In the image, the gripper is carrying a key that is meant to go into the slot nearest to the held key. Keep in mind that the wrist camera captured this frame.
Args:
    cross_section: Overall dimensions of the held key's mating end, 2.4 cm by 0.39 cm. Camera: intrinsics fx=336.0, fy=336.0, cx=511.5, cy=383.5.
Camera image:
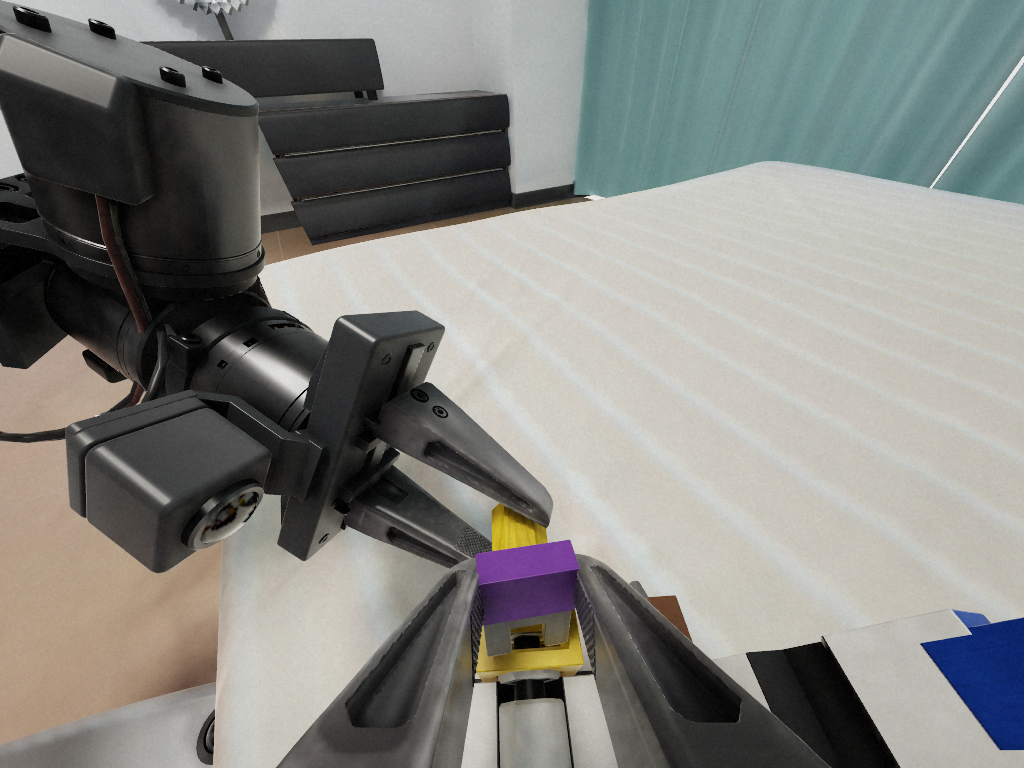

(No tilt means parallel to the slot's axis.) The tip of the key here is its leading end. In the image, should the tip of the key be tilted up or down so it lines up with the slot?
up
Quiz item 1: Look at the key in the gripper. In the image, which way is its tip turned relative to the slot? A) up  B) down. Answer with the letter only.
B
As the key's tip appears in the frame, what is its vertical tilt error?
Tip tilted down
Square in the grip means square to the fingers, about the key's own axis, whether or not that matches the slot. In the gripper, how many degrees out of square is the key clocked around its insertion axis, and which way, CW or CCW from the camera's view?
8° CCW
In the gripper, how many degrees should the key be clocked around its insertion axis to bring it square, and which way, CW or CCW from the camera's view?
8° CW
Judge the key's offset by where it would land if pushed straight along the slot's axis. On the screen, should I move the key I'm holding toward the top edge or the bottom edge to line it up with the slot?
top
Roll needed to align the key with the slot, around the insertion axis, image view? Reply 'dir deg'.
cw 6
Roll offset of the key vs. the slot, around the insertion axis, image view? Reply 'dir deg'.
ccw 6
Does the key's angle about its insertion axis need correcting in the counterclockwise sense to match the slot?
No.
